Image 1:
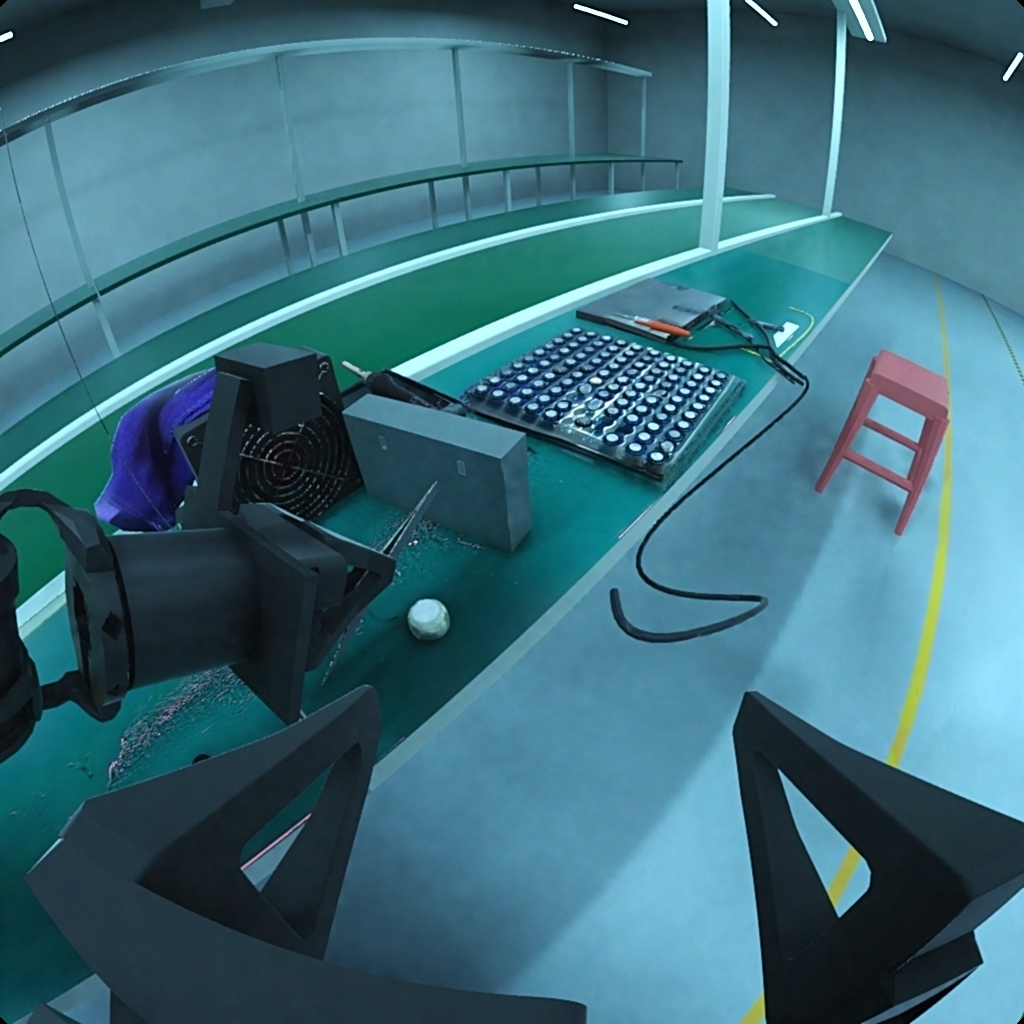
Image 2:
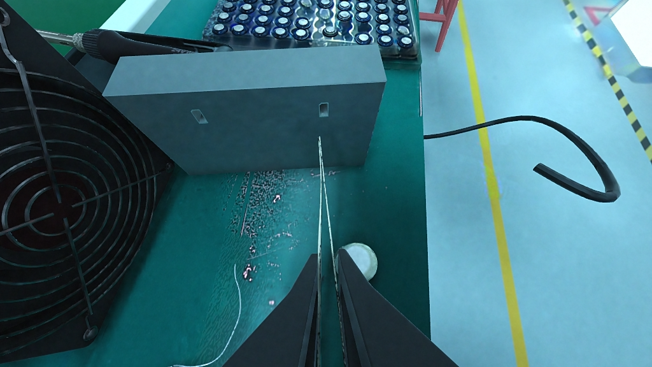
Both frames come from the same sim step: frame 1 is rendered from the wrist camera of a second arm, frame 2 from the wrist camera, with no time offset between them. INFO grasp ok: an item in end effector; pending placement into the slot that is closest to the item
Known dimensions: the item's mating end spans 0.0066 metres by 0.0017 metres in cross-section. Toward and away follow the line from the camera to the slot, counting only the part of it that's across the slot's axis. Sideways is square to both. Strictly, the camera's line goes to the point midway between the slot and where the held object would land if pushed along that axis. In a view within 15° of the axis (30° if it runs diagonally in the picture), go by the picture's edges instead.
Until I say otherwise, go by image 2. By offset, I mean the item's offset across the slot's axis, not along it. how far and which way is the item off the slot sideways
3 mm left
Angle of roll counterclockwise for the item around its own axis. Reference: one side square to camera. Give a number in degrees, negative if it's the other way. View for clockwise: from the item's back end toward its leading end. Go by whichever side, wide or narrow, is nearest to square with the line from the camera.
2
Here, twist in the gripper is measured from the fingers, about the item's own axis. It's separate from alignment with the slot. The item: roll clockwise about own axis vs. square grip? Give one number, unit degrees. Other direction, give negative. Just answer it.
-2
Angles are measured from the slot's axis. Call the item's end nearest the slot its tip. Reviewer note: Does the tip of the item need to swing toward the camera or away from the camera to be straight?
The tip needs to swing 16° away from the camera.
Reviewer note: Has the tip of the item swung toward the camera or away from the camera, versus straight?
The tip has swung 16° toward the camera.
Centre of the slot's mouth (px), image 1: (461, 467)
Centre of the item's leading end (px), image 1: (438, 483)
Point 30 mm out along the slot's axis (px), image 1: (431, 496)
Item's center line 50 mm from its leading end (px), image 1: (392, 551)
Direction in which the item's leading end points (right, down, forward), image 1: [0.47, -0.79, 0.39]
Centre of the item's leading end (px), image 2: (319, 138)
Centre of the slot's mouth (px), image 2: (323, 110)
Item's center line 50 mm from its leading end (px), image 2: (325, 239)
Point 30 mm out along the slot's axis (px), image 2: (327, 156)
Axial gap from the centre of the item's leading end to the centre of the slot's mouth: 1.9 cm
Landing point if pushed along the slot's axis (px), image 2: (317, 109)
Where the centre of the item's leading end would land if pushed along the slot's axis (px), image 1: (456, 465)
